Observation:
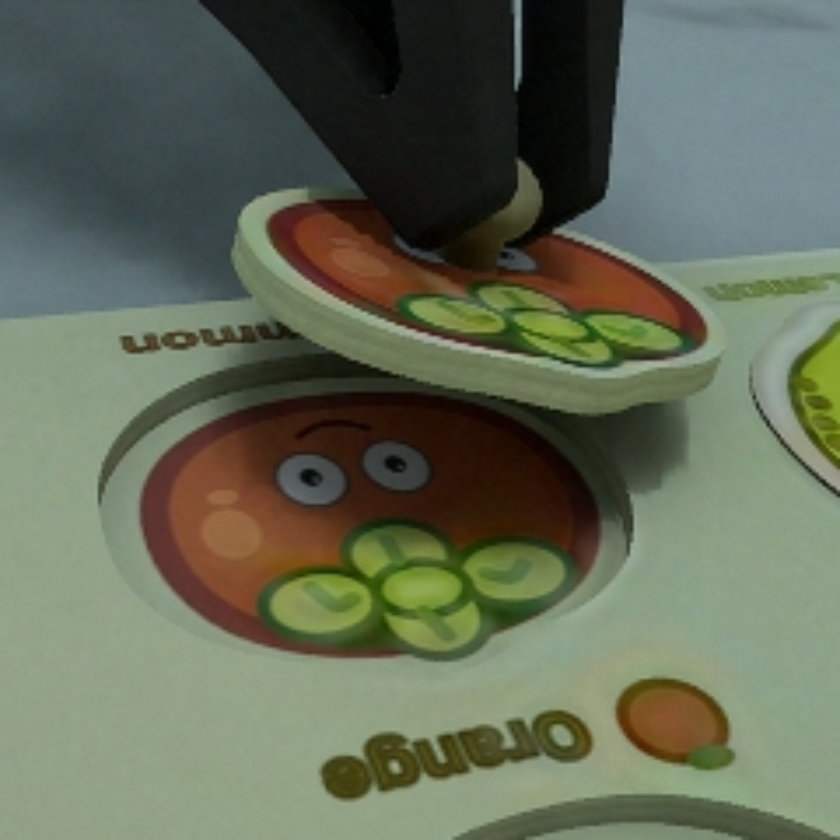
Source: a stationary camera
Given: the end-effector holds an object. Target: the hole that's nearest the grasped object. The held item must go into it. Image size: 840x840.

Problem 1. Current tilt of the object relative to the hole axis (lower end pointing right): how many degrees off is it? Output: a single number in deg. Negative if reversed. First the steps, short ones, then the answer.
Lower end at (480,302)
10 mm back along its center line: (506,215)
If it were straight, that would be at (494,219)
The difference has a component of 11.4 px right
At about 9.75 px/mm, that's 11.4 / 9.75 = 1.2 mm
Its tail end leans asin(1.2 / 10) = 7° that way, so its lower end points left
Answer: -7
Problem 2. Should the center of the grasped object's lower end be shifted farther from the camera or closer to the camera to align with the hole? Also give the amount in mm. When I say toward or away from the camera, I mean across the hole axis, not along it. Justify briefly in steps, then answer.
Lower end at (480,302), hole at (370,482)
Gap along the axis ≈ 13.9 mm
Pushed straight in, it lands at (461,406)
Its miss has a component of 89.1 px farther from the camera
Scale that way ≈ 5.72 px/mm
Offset = 89.1 / 5.72 = 15.6 mm
Answer: 15.6 mm closer
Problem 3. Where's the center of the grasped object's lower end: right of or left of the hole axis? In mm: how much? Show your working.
Lower end at (480,302), hole at (370,482)
Gap along the axis ≈ 13.9 mm
Pushed straight in, it lands at (461,406)
Its miss has a component of 78.7 px right
Scale that way ≈ 9.33 px/mm
Offset = 78.7 / 9.33 = 8.4 mm
Answer: 8.4 mm right
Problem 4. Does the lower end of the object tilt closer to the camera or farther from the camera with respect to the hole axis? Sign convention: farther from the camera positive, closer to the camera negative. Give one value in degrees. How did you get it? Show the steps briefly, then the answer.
If it were straight, the object would be seen about 59° from end-on
It's seen about 71° from end-on
Its tail end leans 71 - 59 = 12° farther from the camera, so its lower end points closer to the camera
Answer: -12
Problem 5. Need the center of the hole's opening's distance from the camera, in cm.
12.7 cm
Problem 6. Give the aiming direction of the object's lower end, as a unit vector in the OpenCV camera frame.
[-0.24, 0.90, 0.36]
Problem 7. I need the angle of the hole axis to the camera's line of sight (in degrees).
50
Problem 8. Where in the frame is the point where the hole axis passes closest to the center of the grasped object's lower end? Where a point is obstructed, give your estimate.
(384,371)
